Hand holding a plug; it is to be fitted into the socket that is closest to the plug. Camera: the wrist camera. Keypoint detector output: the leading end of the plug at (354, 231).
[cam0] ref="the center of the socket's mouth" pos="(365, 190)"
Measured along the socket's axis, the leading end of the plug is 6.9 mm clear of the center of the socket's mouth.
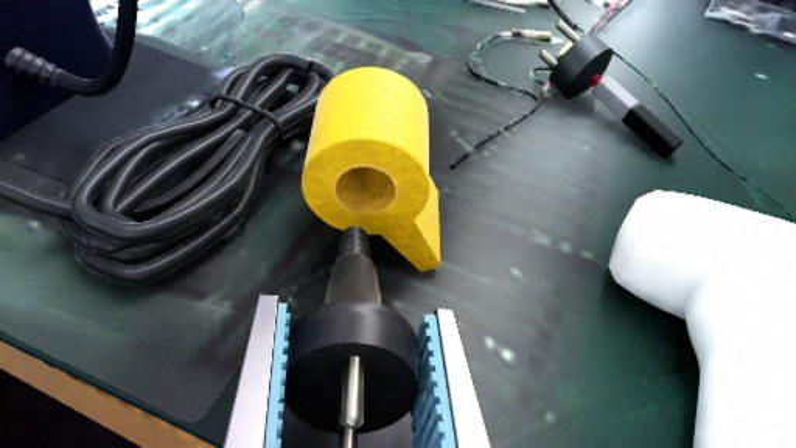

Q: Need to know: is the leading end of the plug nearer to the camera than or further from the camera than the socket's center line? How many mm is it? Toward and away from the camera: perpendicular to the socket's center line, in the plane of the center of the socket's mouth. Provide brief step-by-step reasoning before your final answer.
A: Leading end at (354, 231), socket at (365, 190)
Gap along the axis ≈ 6.9 mm
Pushed straight in, it lands at (356, 216)
Its miss has a component of 27.2 px further from the camera
Scale that way ≈ 2.3 px/mm
Offset = 27.2 / 2.3 = 11.8 mm
Final answer: further, 11.8 mm
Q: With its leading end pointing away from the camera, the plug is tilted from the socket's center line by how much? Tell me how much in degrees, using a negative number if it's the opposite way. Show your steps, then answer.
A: If it were straight, the plug would be seen about 45° from end-on
It's seen about 35° from end-on
Its tail end leans 45 - 35 = 10° nearer to the camera, so its leading end points further from the camera
Final answer: 10
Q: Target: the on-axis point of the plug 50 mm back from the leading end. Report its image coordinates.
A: (352, 344)
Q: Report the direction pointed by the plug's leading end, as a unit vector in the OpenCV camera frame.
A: [-0.04, -0.57, 0.82]
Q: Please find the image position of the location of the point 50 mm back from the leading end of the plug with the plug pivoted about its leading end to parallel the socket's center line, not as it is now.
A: (340, 365)
